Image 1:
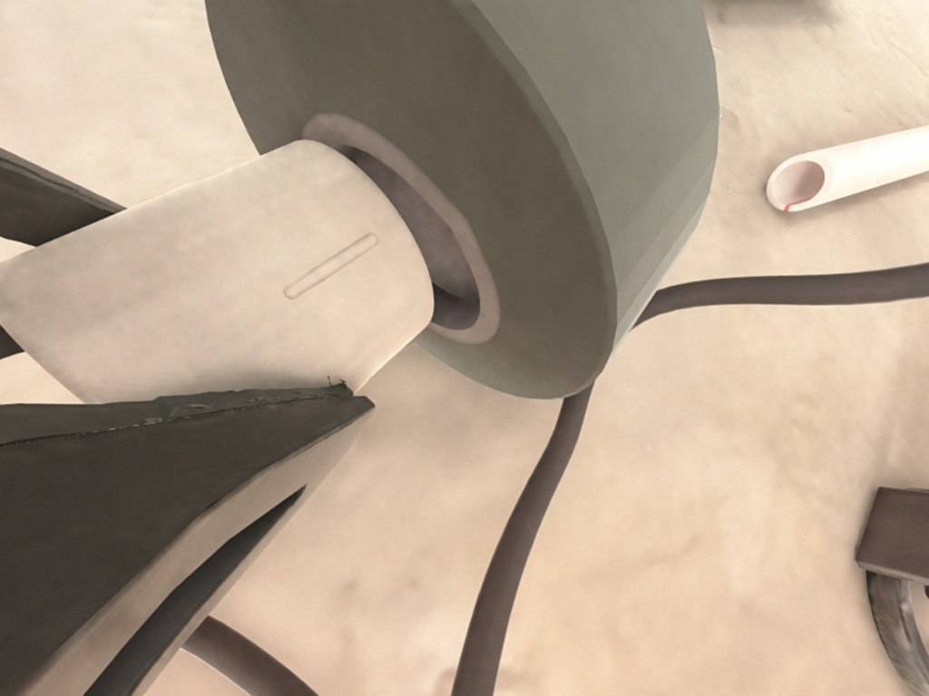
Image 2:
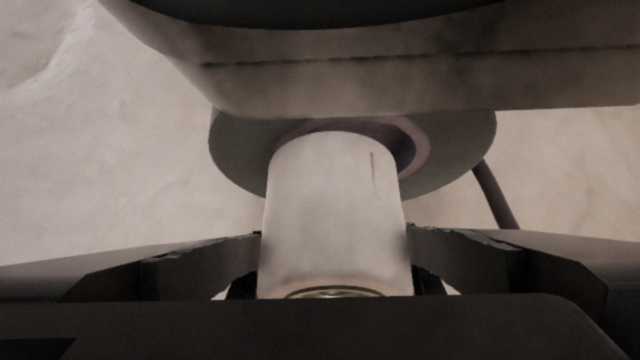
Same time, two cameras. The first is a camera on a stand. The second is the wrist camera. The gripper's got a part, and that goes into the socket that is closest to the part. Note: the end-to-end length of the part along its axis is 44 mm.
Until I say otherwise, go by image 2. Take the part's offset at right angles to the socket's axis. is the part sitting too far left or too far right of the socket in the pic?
too far left
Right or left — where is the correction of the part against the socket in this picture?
Right
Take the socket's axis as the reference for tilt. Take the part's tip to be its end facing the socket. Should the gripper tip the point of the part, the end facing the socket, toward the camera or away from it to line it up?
Toward the camera
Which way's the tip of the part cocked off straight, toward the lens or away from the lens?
Away
